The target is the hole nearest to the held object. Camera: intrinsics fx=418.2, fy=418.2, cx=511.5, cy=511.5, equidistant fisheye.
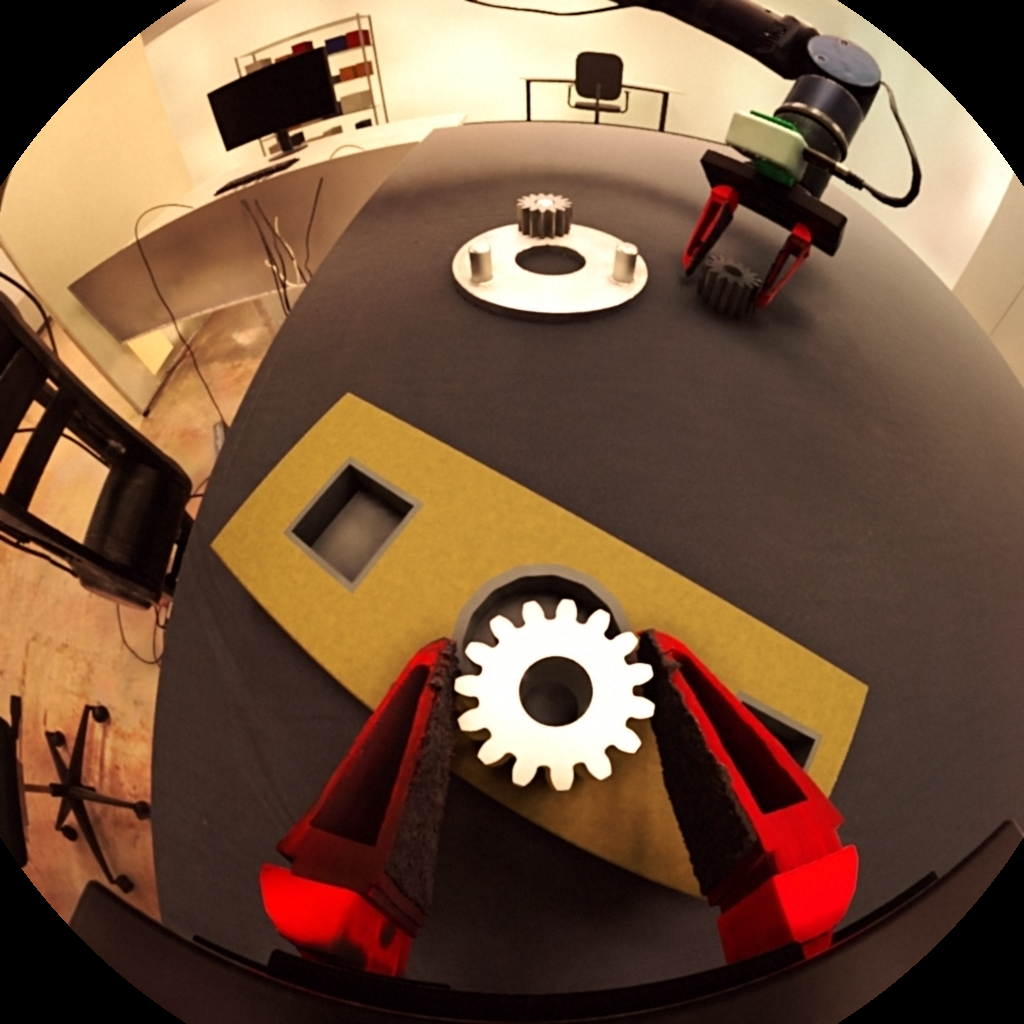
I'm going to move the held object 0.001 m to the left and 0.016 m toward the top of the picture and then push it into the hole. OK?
Not yet. Tilt the held object's upper end 9° toward the bottom of the picture, pivoting on its leading end. Then make that move, and push it straight in.
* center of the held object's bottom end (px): (549, 709)
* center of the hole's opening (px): (543, 651)
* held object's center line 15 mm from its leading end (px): (553, 699)
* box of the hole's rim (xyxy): [462, 574, 622, 730]
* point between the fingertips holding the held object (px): (550, 671)
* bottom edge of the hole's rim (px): (544, 732)
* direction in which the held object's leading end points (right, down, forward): [0.03, 0.59, 0.81]
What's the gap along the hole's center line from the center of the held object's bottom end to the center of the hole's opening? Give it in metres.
Hard to tell when looking along the axis: roughly 0.000 to 0.013 m. A look from the side would settle it.
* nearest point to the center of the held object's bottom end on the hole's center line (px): (543, 649)
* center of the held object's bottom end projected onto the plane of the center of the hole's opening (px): (549, 709)
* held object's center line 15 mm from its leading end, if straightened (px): (553, 708)
